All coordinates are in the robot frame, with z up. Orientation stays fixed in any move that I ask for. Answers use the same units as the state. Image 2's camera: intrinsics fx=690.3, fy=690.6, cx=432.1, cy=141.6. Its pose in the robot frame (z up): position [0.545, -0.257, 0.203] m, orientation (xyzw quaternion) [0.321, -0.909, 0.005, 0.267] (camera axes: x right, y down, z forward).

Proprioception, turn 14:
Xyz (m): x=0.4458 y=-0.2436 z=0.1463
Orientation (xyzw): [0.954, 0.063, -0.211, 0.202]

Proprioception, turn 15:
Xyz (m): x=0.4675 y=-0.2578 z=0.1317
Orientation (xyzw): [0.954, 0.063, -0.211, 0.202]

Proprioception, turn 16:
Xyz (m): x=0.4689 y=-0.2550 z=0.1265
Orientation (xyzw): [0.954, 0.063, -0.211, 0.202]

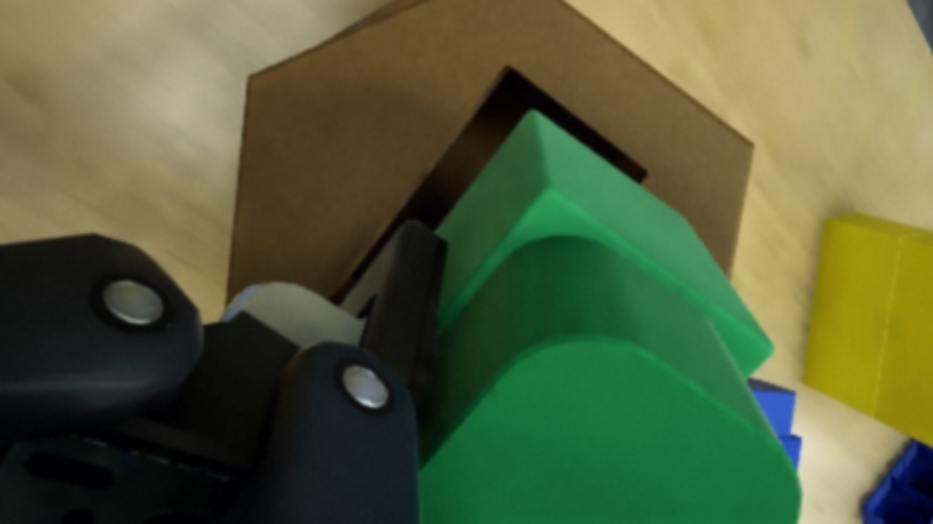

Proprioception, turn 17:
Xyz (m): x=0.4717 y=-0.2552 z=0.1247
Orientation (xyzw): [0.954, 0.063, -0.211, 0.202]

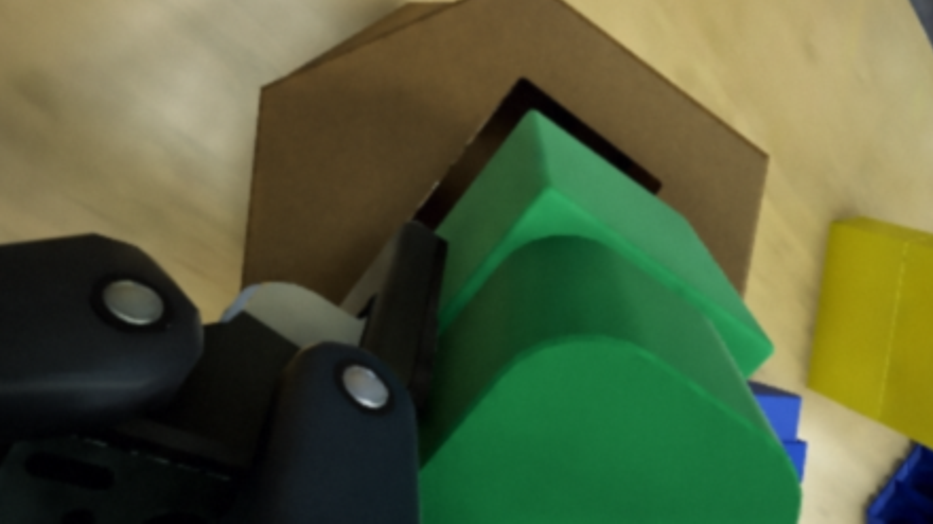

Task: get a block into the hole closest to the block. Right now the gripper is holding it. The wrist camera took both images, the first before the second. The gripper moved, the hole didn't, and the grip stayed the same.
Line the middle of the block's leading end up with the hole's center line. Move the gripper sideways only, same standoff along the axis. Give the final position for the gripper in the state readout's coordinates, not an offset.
x=0.4755 y=-0.2570 z=0.1230

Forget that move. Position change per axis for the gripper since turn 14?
x=0.0259 y=-0.0116 z=-0.0216

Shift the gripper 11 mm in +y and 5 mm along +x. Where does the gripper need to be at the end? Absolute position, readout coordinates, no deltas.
x=0.4767 y=-0.2442 z=0.1247

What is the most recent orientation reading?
[0.954, 0.063, -0.211, 0.202]
